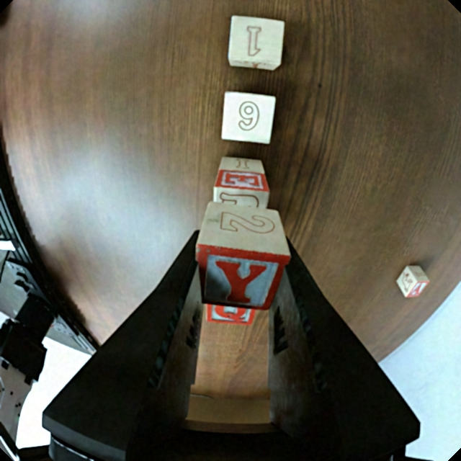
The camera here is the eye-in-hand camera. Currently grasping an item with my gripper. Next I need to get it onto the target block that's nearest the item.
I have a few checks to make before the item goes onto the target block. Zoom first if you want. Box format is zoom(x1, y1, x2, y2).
zoom(140, 150, 330, 340)
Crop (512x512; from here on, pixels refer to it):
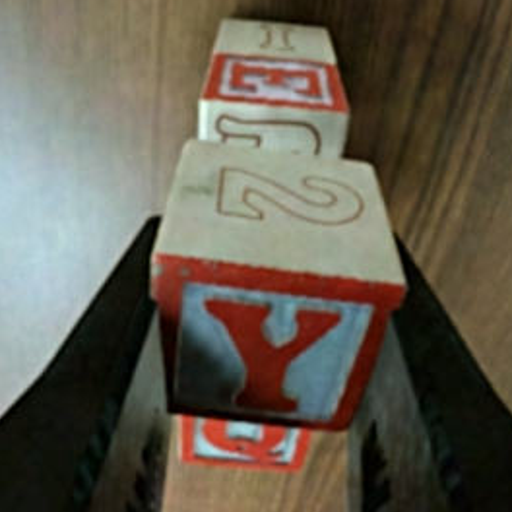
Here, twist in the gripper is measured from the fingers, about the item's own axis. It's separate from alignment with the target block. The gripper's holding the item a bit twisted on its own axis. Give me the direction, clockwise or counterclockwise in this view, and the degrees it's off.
Clockwise, 5.4°
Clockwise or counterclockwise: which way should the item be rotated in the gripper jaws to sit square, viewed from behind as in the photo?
Counterclockwise
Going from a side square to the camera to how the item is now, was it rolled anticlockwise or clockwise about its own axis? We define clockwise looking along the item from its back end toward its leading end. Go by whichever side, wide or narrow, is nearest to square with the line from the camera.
Clockwise
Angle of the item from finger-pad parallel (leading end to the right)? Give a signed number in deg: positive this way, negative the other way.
0.3
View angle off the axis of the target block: 30.0°
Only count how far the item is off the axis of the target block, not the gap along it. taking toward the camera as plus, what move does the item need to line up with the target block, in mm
-3.2 mm
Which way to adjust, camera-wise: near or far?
Far.
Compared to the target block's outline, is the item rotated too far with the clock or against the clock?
with
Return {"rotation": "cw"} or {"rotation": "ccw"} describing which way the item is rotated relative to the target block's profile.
{"rotation": "cw"}
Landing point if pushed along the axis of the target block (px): x=268, y=158
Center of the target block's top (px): x=268, y=172
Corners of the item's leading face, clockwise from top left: x=185, y=135, x=375, y=163, x=334, y=304, x=172, y=283
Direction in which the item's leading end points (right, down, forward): [0.04, -0.55, 0.84]
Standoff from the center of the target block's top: 24.1 mm
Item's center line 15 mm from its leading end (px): x=265, y=284
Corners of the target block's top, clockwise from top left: x=199, y=98, x=350, y=112, x=327, y=236, x=195, y=225
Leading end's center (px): x=267, y=227
